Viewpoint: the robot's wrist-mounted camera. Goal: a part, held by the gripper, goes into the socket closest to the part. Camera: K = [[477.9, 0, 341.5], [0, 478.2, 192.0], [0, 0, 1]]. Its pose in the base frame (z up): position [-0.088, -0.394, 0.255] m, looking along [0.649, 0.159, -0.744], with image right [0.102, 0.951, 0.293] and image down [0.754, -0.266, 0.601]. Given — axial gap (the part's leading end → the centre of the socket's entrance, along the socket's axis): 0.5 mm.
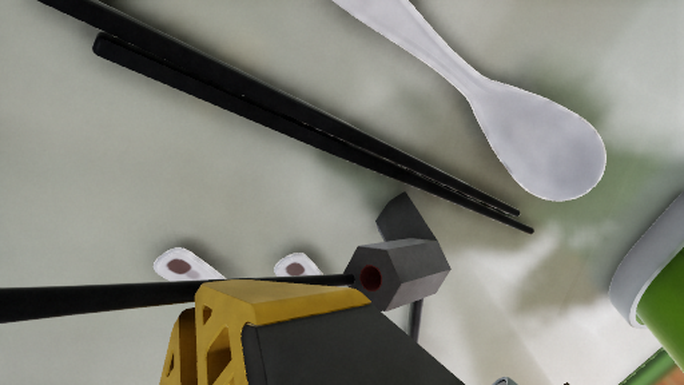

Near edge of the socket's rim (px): [380, 275]
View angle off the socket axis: 34 deg
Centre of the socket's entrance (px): [370, 278]
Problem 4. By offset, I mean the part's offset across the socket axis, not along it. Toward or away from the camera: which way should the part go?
Toward the camera
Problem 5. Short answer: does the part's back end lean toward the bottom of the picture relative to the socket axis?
No
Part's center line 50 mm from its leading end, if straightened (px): [253, 302]
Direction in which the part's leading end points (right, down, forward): [0.62, 0.10, 0.78]
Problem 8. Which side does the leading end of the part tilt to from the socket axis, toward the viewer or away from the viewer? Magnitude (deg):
0 deg
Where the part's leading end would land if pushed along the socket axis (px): [352, 279]
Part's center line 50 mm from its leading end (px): [250, 286]
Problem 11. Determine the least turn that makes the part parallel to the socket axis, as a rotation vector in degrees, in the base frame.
[-3, 4, 2]
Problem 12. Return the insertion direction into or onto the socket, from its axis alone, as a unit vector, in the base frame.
[0.59, 0.69, -0.42]
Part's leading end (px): [352, 279]
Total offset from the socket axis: 8.2 mm
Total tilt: 5 deg
